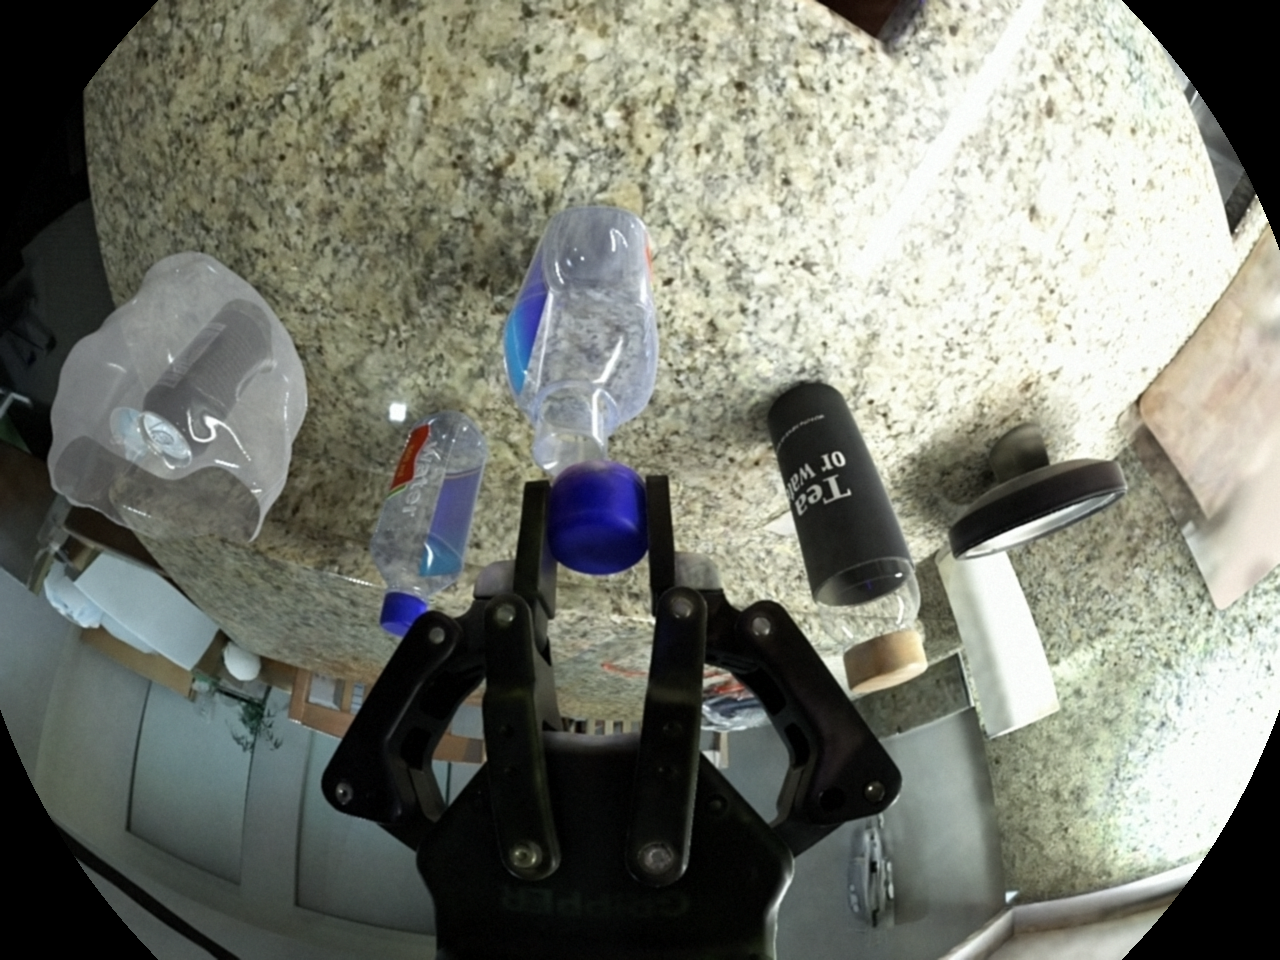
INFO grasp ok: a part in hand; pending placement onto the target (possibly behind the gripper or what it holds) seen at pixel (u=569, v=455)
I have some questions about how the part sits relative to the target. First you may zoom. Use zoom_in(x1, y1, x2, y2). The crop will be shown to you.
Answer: zoom_in(490, 400, 740, 650)
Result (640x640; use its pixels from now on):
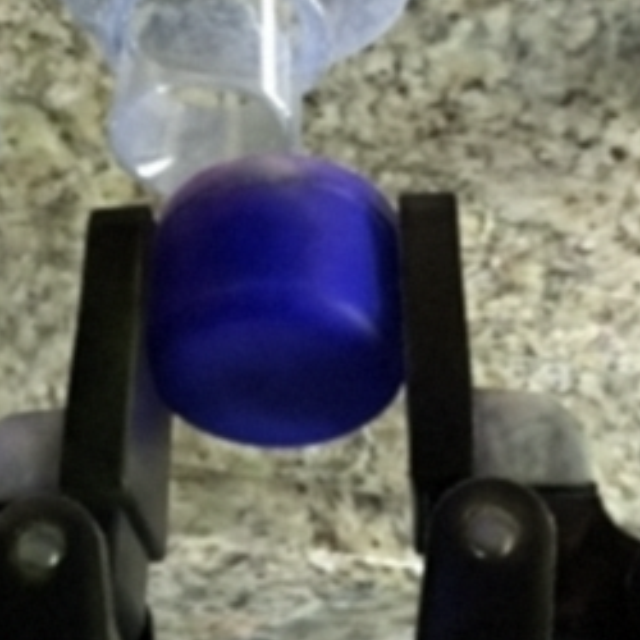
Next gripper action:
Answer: Swing the part's back end 6 degrees to the far side, pivoting on its leading end. Move the part 10.4 mm left and 1.8 mm to the near side. Then push it straight on.
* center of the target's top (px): [203, 142]
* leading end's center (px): [279, 244]
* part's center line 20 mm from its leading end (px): [274, 374]
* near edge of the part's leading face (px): [288, 152]
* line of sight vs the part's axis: 47 degrees
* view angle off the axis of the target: 48 degrees
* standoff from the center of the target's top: 14.6 mm
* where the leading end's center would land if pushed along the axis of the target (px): [282, 156]
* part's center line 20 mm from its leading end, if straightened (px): [275, 384]
